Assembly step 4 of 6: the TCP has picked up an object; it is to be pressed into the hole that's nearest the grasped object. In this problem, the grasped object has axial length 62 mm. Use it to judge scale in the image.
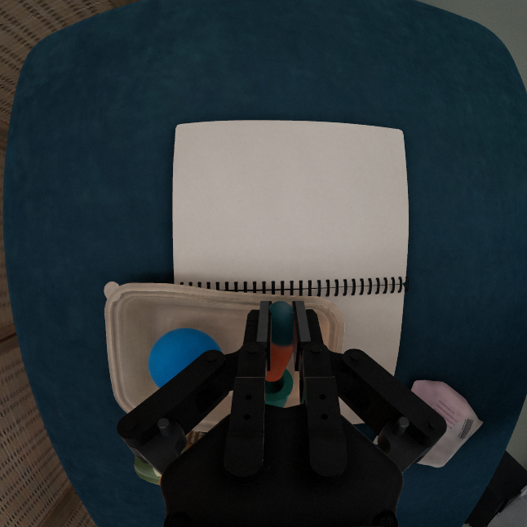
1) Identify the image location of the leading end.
x=269, y=370
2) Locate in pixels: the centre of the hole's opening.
x=269, y=380
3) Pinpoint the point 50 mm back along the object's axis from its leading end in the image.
x=284, y=320
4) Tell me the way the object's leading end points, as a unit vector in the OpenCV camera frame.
[-0.10, 0.84, 0.53]
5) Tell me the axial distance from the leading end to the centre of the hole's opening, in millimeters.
10.4 mm
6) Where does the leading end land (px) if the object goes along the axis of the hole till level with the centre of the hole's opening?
x=267, y=378
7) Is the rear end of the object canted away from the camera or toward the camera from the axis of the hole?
away
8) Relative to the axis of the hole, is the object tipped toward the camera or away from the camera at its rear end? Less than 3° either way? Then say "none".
away
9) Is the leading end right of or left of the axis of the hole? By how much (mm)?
left, 2.1 mm
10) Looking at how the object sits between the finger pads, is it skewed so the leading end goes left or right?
left
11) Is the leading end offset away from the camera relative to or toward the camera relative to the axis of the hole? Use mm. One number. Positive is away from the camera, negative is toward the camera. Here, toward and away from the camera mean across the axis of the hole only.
1.7
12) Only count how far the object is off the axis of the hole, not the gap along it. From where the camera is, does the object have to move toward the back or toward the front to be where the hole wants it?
front
